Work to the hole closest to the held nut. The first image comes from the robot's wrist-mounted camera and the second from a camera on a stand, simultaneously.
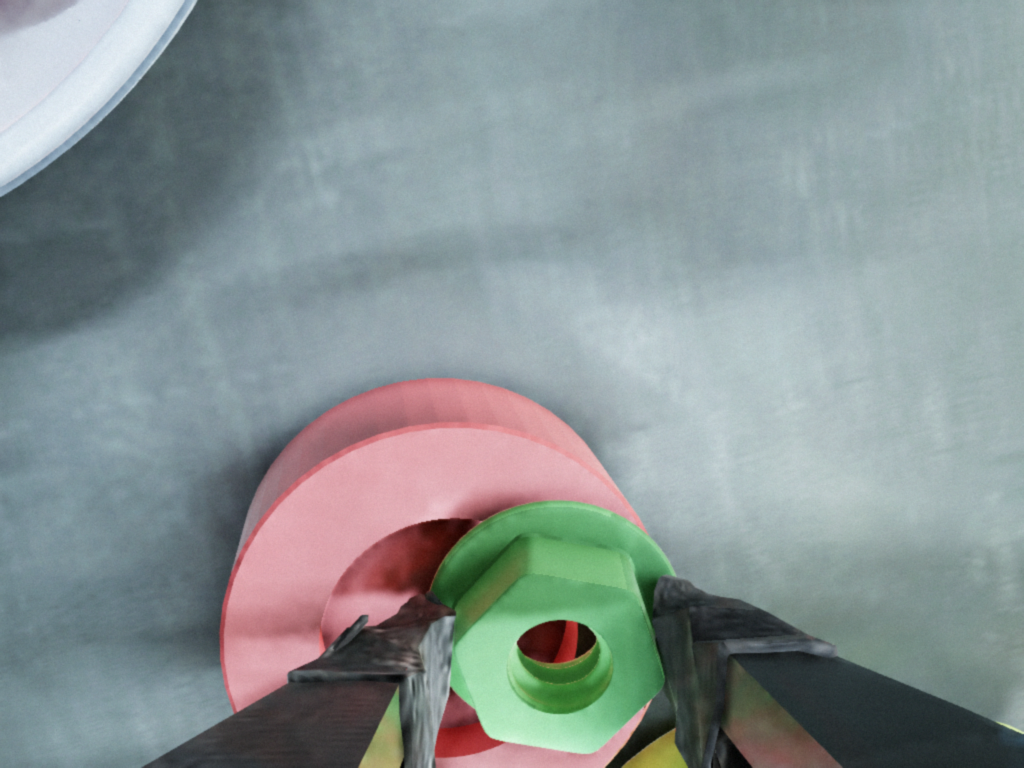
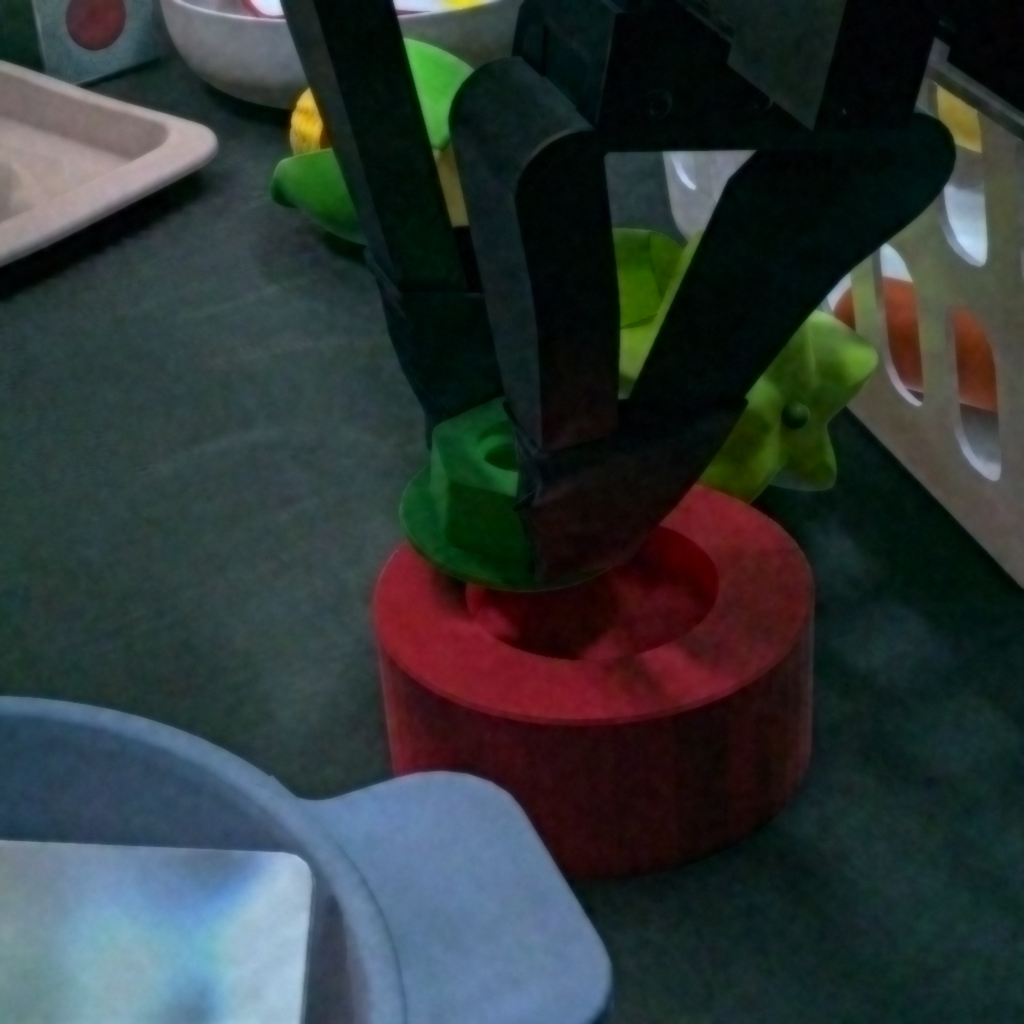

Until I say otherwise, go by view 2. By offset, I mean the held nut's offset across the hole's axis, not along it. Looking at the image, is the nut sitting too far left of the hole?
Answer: Yes
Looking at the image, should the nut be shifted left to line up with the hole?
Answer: No
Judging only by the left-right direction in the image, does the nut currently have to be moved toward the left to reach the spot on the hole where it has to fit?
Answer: No
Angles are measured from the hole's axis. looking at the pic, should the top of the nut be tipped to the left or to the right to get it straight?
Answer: left
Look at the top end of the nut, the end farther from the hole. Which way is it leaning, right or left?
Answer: Right
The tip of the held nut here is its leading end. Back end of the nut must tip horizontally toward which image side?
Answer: Left
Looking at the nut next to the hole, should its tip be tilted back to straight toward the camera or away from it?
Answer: Its tip should be tilted back toward the camera.
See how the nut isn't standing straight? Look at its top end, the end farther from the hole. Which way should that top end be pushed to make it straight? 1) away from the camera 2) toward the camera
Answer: 1
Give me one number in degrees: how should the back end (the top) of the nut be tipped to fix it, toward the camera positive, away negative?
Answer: -5°
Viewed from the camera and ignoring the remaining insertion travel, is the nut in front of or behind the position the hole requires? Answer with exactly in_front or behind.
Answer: behind
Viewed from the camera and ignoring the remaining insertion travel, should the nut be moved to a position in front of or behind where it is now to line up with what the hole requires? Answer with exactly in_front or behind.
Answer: in_front
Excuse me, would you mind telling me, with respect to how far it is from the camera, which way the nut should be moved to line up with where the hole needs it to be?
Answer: Nearer the camera
